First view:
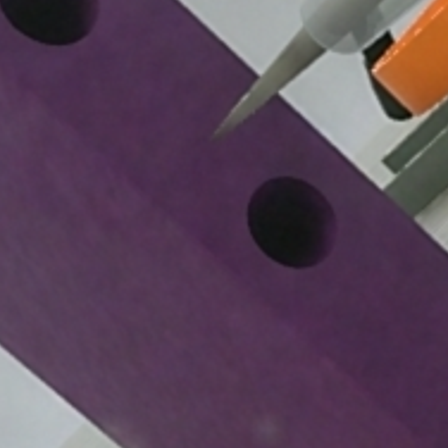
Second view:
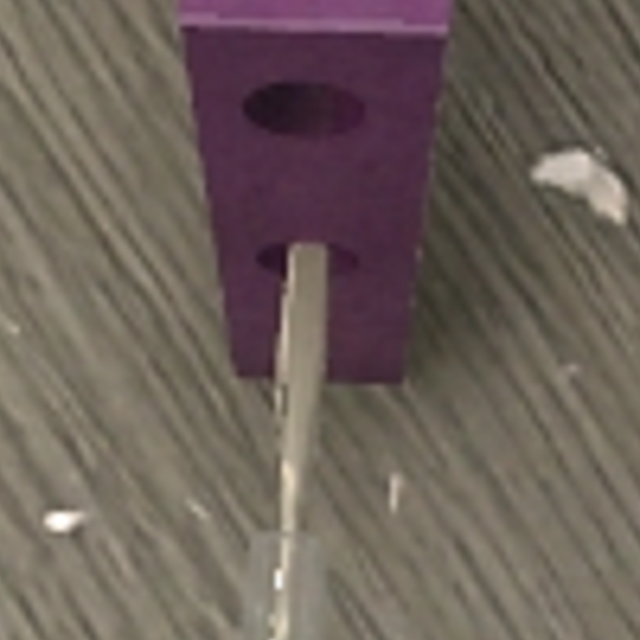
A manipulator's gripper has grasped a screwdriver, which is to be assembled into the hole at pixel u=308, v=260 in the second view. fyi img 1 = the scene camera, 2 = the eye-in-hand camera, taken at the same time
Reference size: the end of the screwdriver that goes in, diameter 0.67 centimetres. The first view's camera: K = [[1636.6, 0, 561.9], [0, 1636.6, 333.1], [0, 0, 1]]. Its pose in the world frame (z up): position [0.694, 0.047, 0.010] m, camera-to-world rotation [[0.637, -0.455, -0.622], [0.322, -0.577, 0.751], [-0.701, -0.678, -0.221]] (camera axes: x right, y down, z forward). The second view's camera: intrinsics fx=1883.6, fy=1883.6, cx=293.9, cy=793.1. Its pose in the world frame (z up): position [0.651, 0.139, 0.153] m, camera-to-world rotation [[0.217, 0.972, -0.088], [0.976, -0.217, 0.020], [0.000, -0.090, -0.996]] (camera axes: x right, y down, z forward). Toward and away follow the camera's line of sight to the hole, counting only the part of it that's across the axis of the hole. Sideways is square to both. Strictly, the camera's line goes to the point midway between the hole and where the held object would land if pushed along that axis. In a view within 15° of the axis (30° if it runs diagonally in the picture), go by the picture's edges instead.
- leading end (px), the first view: (222, 130)
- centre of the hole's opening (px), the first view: (292, 222)
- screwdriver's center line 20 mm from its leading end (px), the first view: (318, 34)
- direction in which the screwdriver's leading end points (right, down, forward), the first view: [-0.53, 0.26, 0.80]
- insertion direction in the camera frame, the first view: [-0.53, 0.29, 0.80]
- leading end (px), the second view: (310, 246)
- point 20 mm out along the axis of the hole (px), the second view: (297, 496)
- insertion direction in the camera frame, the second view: [0.04, -0.99, 0.09]
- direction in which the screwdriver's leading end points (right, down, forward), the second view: [0.07, -1.00, 0.07]
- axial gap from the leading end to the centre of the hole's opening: 2.7 mm
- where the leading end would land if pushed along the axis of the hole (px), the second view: (311, 213)
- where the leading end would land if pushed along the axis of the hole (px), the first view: (210, 142)
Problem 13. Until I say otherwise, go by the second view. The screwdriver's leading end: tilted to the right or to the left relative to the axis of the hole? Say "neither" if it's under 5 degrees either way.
neither
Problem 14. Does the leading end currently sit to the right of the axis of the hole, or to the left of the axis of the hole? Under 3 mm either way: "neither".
neither
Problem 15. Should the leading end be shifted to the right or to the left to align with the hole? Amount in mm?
left, 0.1 mm
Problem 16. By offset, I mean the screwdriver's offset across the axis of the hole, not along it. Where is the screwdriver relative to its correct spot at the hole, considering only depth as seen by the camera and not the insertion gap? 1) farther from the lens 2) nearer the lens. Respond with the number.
2
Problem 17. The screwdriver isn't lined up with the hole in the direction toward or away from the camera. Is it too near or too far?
Too near
